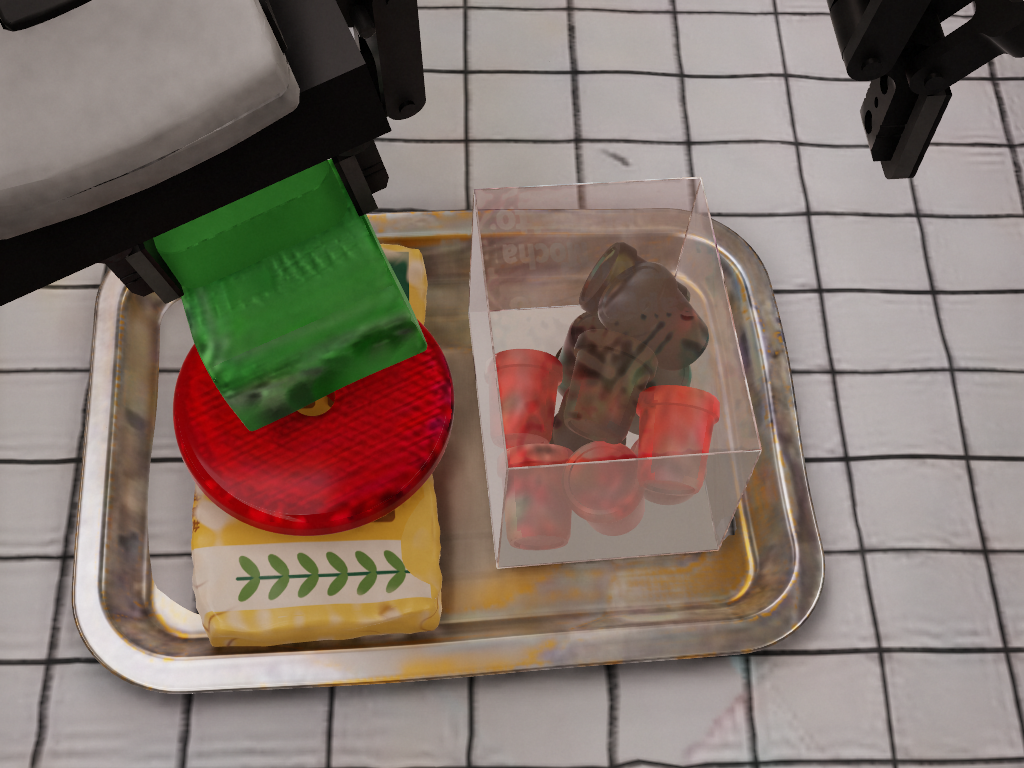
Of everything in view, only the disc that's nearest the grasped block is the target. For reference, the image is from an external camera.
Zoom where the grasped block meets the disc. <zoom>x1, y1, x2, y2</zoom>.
<zoom>50, 110, 630, 690</zoom>
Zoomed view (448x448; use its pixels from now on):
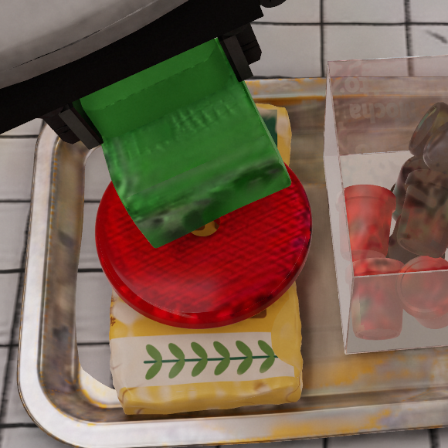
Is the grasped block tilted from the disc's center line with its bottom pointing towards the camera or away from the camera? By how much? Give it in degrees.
Towards, 5°
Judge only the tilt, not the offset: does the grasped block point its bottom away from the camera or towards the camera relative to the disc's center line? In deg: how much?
Towards, 5°
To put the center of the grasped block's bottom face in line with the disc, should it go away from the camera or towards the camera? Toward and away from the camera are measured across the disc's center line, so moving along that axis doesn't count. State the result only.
Towards
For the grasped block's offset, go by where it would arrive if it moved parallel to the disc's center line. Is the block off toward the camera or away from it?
away
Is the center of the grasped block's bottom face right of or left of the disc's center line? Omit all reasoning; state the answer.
Right
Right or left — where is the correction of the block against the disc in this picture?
Left
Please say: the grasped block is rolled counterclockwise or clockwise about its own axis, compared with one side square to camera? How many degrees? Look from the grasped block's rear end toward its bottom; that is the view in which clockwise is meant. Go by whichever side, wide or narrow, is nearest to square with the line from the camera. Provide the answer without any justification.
Clockwise, 6°
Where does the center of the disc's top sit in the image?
(202, 221)
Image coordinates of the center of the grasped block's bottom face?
(202, 163)
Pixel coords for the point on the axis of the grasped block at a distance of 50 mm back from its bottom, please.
(161, 93)
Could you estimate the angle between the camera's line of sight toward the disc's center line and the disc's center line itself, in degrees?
30°
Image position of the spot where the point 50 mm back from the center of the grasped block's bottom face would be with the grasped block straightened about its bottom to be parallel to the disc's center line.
(193, 95)
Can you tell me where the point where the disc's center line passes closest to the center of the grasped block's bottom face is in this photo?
(197, 189)
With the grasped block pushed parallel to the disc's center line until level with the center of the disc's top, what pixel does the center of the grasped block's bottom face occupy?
(207, 196)
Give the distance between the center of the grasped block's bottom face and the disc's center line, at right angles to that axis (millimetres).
13 mm
